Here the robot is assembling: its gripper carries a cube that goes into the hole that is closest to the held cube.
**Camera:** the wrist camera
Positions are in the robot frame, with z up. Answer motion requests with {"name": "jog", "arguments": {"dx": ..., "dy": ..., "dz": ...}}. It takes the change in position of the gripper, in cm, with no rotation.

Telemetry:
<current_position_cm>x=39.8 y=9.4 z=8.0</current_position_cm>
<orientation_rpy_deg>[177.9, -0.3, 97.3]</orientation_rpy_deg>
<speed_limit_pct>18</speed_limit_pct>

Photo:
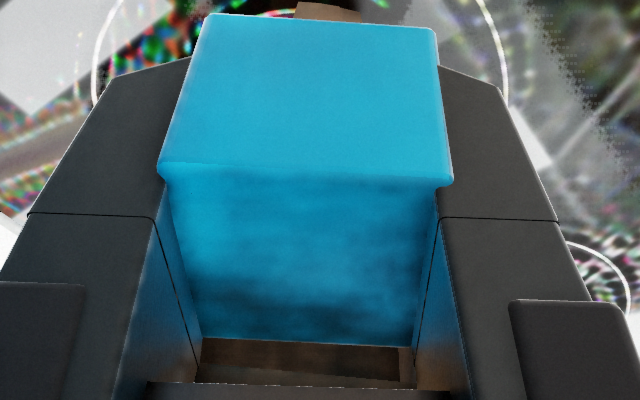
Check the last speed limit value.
18%
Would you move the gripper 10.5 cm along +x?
{"name": "jog", "arguments": {"dx": 10.5, "dy": 0.0, "dz": 0.0}}
